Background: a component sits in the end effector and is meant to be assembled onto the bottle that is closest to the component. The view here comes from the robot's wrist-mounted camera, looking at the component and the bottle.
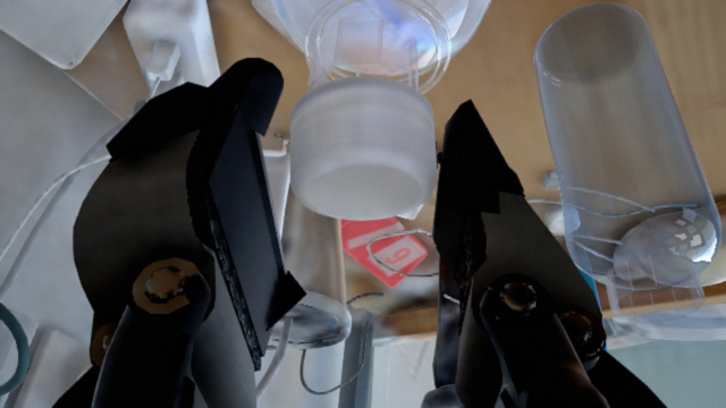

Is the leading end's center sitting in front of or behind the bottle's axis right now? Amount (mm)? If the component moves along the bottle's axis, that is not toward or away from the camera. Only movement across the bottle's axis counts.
0 mm
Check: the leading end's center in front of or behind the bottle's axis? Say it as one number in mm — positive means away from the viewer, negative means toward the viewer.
0
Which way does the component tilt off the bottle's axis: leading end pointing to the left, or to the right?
Left
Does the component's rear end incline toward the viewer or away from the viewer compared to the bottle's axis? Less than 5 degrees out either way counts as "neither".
Away
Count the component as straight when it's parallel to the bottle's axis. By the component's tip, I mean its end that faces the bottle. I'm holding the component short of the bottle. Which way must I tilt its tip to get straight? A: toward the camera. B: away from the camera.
B
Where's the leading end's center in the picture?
[362, 119]
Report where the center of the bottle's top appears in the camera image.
[363, 100]
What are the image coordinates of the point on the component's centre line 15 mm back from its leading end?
[363, 182]
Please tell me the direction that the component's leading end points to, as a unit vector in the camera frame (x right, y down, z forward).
[-0.02, -0.90, 0.44]
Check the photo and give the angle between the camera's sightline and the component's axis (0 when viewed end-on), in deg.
56 degrees
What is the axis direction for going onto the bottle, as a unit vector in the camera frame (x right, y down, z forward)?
[0.06, -0.81, 0.58]
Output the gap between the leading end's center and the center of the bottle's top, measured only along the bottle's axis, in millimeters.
6 mm
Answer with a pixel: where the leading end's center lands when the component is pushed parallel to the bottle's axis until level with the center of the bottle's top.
[363, 100]
